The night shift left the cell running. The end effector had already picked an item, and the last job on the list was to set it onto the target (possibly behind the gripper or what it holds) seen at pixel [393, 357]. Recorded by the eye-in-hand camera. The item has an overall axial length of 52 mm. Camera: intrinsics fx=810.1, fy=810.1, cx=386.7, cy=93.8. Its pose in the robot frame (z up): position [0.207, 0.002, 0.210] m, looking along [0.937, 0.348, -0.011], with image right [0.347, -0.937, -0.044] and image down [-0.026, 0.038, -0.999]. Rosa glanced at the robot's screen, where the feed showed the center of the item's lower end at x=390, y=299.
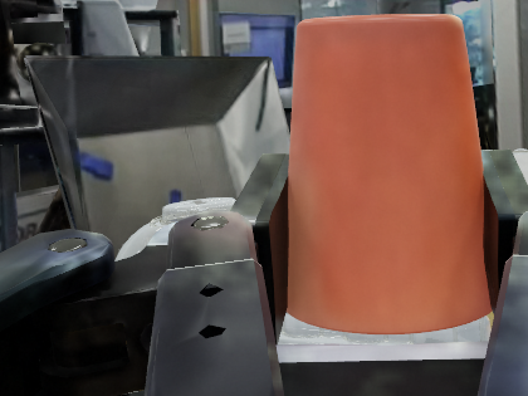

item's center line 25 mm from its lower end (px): x=385, y=166
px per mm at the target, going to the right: 5.4
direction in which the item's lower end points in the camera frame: [0.04, 1.00, 0.07]
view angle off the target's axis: 71°
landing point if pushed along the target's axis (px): x=392, y=353
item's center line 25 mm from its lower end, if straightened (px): x=384, y=165

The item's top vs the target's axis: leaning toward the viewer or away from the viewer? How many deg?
3° toward

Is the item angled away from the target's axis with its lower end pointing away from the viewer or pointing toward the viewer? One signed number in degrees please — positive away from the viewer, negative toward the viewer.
3

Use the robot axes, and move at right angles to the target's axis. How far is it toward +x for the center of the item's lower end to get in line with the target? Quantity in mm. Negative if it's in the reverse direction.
-2.2

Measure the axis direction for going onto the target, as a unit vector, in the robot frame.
[0.00, 0.00, -1.00]

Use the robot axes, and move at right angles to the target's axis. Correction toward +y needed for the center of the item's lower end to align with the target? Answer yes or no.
no
